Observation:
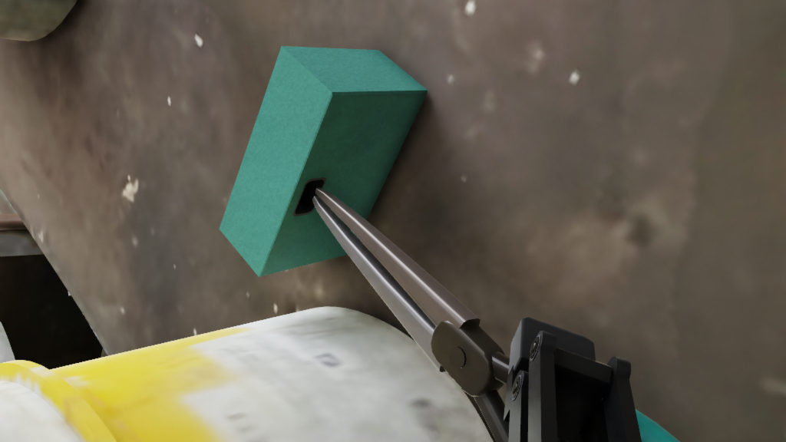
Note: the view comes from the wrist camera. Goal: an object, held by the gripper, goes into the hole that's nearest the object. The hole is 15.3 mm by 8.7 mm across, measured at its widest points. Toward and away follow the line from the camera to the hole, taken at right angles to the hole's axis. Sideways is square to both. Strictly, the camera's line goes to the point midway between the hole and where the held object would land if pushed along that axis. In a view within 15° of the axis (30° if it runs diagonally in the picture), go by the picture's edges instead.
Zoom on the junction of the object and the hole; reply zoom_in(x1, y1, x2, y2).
zoom_in(270, 110, 440, 280)
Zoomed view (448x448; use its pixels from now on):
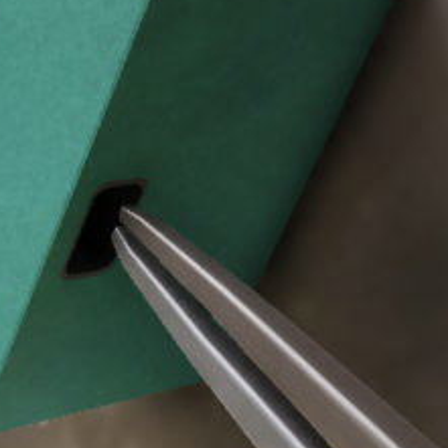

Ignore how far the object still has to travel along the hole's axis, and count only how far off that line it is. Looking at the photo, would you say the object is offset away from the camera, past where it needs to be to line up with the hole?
No

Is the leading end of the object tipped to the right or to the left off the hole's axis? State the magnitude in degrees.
0°

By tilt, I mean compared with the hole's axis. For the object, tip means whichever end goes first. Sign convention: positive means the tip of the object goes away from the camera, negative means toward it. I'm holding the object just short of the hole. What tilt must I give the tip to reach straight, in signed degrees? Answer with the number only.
-11

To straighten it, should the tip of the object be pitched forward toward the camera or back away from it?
The tip should be pitched forward toward the camera.
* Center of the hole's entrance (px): (104, 229)
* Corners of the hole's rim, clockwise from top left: (98, 188), (146, 182), (109, 268), (62, 276)
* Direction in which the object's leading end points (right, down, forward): [-0.56, -0.54, 0.62]
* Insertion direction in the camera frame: [-0.63, -0.62, 0.46]
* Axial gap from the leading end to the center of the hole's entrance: 5 mm
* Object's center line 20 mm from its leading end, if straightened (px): (212, 315)
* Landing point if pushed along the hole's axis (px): (102, 201)
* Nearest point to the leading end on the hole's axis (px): (124, 250)
